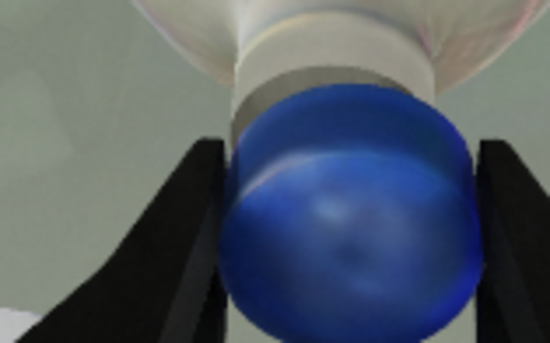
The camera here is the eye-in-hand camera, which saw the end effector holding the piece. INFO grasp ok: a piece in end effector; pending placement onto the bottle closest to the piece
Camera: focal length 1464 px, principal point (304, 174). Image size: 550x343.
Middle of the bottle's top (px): (332, 141)
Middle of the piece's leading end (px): (350, 185)
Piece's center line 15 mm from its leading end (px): (350, 274)
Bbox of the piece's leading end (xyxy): [227, 83, 475, 277]
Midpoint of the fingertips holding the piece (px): (351, 180)
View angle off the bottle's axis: 45 deg
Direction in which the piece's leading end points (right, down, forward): [0.03, -0.62, 0.78]
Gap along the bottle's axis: 7.1 mm
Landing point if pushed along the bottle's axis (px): (351, 141)
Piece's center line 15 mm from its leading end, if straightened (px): (349, 287)
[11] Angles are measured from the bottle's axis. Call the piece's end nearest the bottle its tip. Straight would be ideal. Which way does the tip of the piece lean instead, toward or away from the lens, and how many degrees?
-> Away from the lens, 8°
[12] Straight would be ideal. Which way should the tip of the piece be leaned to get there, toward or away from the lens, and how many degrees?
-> Toward the lens, 8°
